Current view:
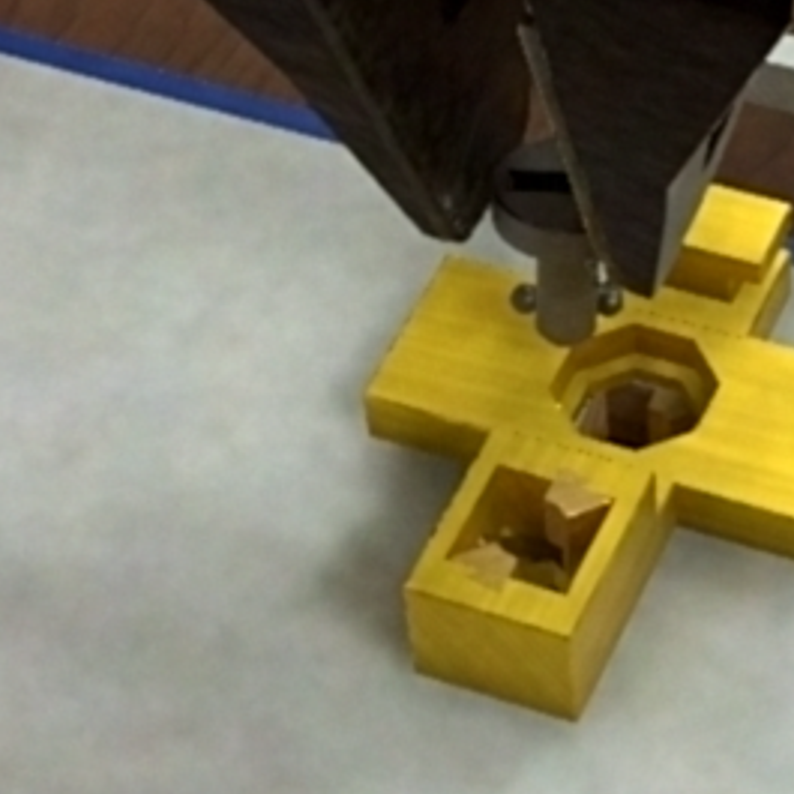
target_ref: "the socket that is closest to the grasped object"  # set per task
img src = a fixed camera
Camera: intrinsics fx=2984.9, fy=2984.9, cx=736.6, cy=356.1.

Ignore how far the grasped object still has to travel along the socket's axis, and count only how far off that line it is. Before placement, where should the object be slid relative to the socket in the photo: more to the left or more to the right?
It should be slid more to the right.
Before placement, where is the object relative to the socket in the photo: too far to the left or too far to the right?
It's too far to the left.
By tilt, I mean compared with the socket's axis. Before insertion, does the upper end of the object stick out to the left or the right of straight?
right
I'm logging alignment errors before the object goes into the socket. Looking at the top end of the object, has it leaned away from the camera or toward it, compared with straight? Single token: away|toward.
away
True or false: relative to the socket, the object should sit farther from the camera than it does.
False
